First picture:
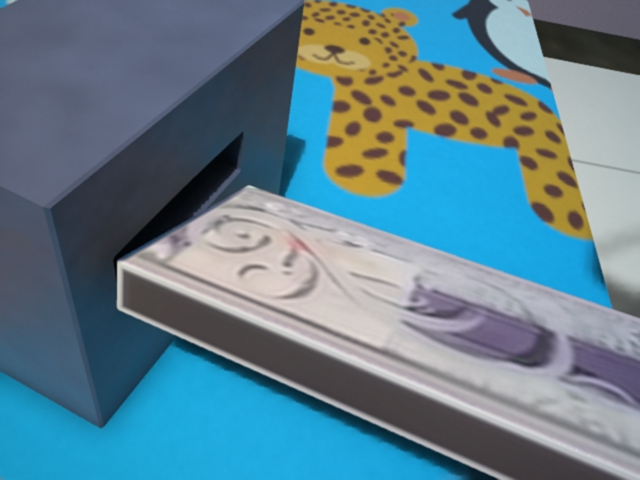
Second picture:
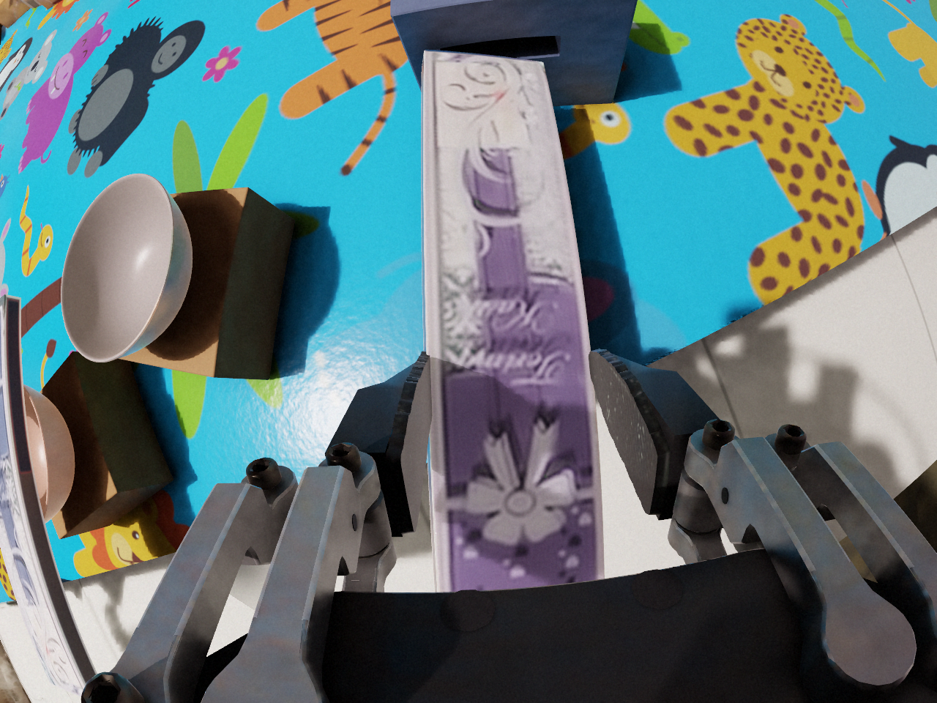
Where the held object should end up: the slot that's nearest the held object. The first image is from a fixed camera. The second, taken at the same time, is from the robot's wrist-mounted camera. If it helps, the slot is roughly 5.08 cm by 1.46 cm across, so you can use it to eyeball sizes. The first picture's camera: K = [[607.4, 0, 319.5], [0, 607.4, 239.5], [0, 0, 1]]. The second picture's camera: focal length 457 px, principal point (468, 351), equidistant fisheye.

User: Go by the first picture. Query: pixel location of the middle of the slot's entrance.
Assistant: (186, 208)
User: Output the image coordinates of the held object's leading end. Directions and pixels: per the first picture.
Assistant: (190, 238)
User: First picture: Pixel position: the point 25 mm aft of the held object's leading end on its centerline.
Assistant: (288, 276)
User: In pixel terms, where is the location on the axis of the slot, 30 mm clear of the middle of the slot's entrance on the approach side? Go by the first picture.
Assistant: (299, 260)
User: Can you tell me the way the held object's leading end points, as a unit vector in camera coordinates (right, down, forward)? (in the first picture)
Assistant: [-0.90, -0.32, 0.30]
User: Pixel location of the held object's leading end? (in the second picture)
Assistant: (482, 63)
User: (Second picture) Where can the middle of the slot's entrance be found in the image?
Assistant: (499, 51)
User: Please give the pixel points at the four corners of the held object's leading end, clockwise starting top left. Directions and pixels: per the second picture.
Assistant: (424, 48), (544, 61), (536, 80), (421, 69)
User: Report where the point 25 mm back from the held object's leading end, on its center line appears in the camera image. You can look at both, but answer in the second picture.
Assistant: (487, 105)
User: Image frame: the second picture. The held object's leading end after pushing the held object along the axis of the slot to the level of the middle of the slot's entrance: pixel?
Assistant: (481, 53)
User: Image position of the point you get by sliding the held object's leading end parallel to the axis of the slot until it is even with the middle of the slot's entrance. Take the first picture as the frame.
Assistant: (167, 227)
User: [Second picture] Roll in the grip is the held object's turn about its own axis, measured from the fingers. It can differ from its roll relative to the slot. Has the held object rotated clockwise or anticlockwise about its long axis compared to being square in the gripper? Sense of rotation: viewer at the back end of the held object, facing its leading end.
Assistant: clockwise
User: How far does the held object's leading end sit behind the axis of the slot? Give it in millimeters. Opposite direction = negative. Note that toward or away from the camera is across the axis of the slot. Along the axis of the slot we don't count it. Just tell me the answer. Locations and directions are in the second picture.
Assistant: 0
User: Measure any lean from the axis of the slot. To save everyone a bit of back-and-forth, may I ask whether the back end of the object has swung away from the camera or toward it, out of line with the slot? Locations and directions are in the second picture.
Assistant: Toward
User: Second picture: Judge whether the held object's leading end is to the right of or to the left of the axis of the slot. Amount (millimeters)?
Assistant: left, 8 mm
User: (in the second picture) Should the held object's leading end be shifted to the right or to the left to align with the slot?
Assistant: right
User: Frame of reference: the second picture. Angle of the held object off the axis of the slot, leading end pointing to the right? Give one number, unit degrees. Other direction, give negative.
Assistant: 1
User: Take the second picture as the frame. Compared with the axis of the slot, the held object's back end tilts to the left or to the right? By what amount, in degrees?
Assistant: left, 1°
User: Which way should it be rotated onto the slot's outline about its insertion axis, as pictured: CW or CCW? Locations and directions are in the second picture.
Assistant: CCW
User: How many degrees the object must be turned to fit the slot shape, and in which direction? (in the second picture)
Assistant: 18° counterclockwise
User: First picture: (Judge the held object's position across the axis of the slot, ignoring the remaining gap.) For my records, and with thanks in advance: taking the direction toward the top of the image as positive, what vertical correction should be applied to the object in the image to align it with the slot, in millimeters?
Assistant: +6 mm
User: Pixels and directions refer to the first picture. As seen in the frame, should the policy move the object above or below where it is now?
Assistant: Above
